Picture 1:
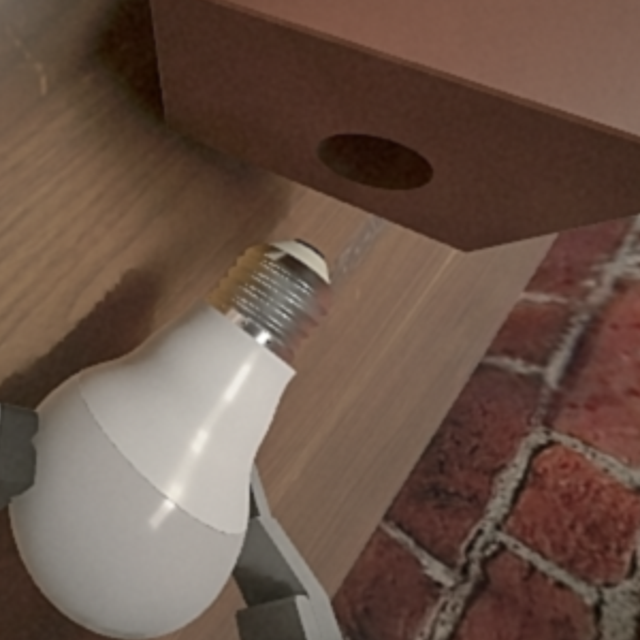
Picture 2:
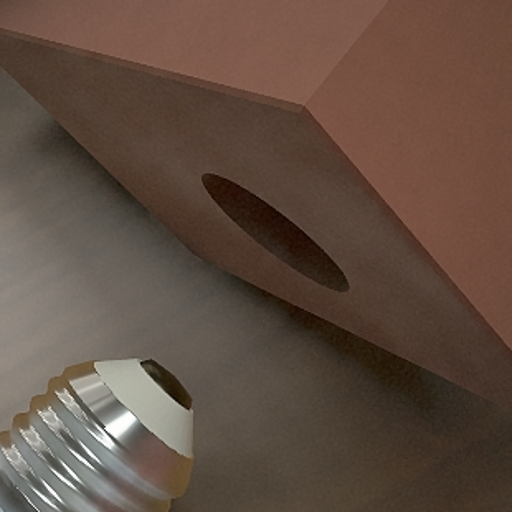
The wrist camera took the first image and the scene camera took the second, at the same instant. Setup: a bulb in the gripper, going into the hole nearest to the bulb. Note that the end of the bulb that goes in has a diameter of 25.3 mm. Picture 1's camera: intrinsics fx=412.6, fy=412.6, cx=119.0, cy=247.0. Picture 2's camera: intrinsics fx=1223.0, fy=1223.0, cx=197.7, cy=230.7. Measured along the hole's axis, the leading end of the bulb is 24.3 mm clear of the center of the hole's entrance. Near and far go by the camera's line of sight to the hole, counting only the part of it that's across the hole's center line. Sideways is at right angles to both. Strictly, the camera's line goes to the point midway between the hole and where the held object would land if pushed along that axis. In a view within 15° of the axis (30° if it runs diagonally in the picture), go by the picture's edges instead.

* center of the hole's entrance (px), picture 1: [370, 163]
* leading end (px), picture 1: [310, 247]
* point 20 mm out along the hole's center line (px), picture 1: [336, 234]
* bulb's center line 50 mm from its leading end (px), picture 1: [190, 400]
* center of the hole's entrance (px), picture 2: [274, 233]
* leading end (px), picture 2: [174, 375]
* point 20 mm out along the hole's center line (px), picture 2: [187, 343]
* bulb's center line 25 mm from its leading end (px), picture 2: [54, 501]
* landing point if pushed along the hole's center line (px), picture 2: [277, 245]
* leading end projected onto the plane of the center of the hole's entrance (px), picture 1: [350, 164]
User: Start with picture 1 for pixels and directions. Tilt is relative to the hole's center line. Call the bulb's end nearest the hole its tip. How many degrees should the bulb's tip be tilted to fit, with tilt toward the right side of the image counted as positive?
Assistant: -11°
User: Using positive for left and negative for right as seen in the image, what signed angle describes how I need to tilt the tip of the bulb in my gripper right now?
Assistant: 11°
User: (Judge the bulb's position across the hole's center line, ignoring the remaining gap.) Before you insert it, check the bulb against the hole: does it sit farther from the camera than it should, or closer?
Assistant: Farther
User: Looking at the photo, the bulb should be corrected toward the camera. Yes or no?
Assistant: Yes
